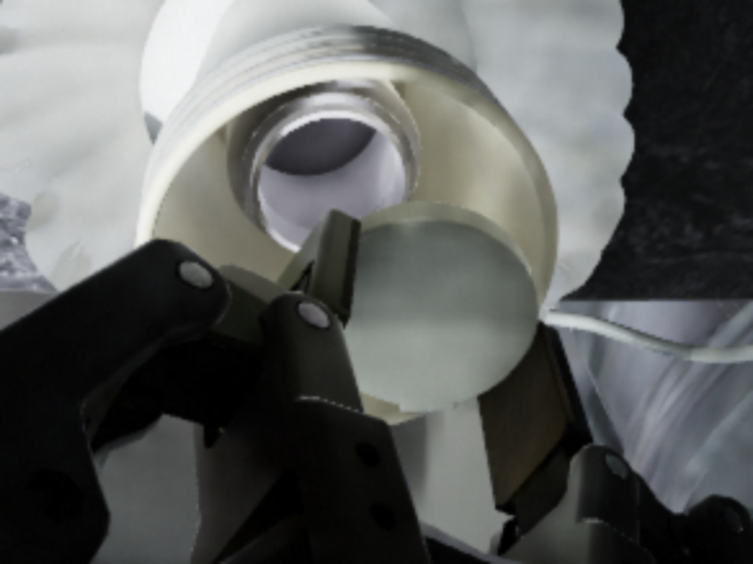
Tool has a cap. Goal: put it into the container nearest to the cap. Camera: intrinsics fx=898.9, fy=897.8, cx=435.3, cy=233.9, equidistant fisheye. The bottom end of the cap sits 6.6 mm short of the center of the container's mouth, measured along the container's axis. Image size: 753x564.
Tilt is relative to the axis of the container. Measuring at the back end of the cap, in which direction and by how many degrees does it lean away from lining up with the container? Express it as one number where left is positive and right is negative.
+12°

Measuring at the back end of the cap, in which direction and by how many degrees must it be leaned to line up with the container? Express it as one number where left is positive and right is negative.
-12°

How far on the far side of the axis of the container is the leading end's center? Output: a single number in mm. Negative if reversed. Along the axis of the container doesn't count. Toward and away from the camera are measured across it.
+7.2

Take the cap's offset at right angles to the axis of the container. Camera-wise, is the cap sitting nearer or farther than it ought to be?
farther

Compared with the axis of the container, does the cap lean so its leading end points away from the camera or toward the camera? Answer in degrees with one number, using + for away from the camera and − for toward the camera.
+4
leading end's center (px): [423, 298]
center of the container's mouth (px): [353, 269]
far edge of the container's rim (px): [404, 410]
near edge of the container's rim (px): [290, 89]
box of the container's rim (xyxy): [150, 78, 544, 421]
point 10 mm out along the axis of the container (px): [360, 298]
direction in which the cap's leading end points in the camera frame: [-0.02, -0.50, 0.87]
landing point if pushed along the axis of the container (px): [416, 280]
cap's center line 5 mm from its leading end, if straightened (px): [429, 313]
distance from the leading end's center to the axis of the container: 13.5 mm
